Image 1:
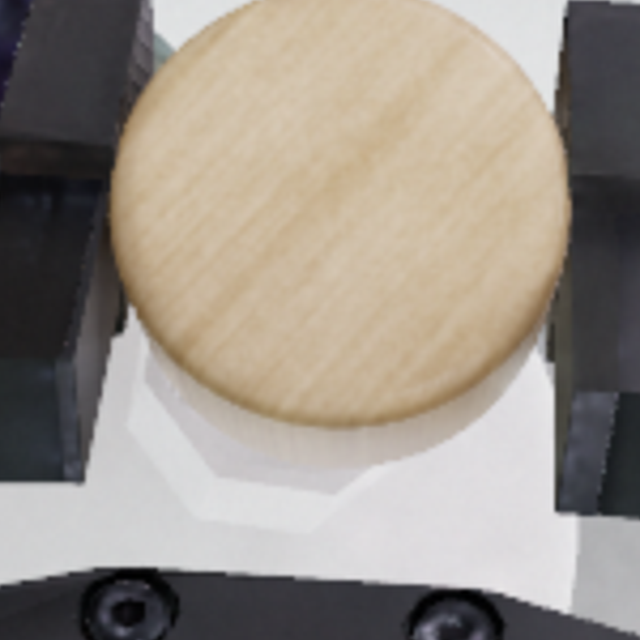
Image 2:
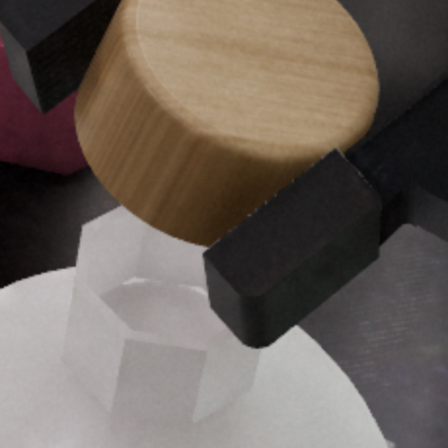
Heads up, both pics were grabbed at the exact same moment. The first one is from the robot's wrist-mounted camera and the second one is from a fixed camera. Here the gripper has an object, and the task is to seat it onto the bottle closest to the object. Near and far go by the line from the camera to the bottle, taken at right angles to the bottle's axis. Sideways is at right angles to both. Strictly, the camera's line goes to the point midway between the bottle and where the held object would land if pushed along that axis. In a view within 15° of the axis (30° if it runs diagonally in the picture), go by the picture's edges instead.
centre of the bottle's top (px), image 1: (293, 346)
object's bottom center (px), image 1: (343, 259)
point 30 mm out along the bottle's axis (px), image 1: (366, 210)
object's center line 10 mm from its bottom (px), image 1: (341, 219)
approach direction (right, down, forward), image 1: [-0.22, 0.43, 0.88]
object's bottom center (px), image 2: (202, 142)
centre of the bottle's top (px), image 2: (175, 270)
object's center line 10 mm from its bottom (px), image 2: (233, 86)
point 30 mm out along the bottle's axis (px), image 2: (212, 87)
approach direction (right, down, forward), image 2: [-0.17, 0.71, 0.68]
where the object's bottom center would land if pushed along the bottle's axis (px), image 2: (176, 269)
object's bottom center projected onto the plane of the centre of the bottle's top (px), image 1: (294, 349)
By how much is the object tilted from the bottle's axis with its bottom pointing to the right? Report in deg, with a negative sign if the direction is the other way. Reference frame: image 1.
8
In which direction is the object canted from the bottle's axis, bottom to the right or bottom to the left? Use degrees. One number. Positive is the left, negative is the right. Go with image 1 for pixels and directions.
-8
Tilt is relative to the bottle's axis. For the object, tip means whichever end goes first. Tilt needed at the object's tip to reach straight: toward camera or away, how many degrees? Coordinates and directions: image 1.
Toward, 9°
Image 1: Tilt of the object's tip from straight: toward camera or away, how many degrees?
Away, 9°
